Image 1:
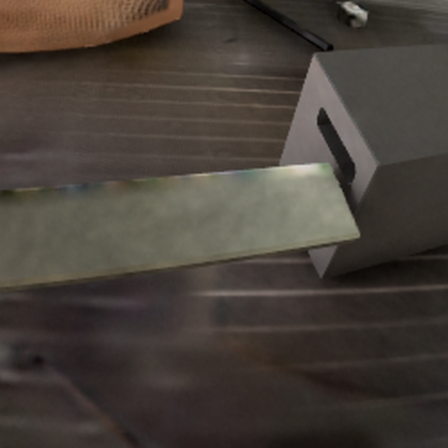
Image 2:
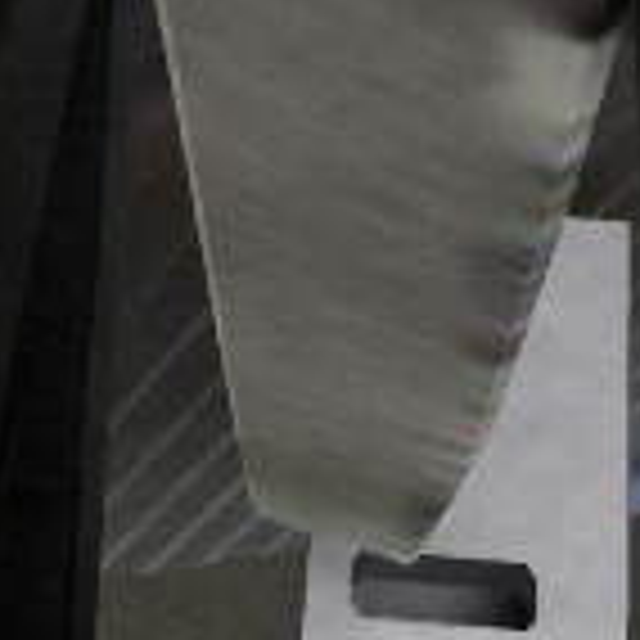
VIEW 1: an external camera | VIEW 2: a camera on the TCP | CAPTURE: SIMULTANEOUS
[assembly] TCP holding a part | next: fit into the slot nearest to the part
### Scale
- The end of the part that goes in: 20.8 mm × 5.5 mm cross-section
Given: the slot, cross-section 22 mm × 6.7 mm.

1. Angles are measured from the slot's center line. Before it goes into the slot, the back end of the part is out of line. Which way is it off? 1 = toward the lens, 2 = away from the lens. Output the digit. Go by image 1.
1
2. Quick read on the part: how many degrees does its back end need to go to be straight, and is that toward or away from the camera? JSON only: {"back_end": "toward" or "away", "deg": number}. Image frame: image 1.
{"back_end": "away", "deg": 2.2}
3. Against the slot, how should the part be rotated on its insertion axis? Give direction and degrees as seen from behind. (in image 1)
Anticlockwise 11.5°
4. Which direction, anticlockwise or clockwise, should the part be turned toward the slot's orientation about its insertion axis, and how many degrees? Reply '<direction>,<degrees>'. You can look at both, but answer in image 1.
anticlockwise,11.5
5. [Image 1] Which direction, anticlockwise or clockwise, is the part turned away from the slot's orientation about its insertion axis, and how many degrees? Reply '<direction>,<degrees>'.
clockwise,11.5
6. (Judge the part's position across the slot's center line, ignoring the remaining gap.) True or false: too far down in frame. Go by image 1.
True
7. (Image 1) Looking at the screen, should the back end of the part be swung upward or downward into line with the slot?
downward
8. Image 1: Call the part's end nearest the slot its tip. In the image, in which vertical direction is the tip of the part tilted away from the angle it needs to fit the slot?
Down
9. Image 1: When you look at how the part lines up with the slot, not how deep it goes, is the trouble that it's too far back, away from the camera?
No
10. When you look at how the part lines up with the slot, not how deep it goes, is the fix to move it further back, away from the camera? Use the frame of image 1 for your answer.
Yes
